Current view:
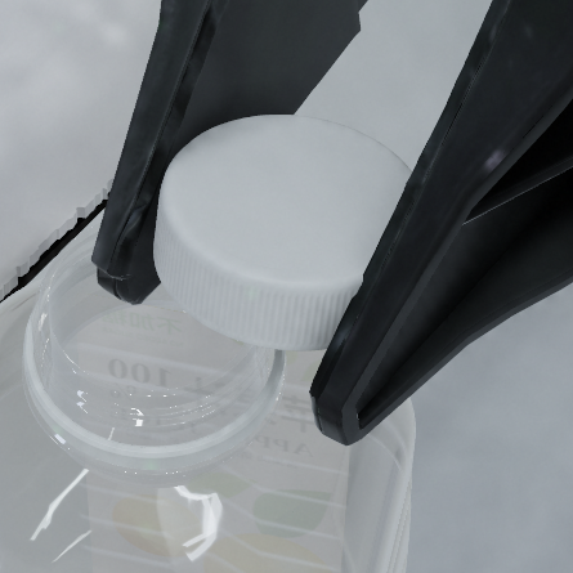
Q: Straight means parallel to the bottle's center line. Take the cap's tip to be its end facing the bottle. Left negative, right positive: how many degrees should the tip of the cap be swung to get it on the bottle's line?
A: 5°
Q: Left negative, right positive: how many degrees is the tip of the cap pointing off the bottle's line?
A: -5°
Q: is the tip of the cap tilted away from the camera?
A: no
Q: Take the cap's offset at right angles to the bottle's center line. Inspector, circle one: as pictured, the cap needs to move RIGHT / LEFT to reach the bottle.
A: Left
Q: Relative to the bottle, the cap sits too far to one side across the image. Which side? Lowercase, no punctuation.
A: right
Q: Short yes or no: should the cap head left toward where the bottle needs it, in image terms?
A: Yes
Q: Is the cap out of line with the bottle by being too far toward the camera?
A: Yes
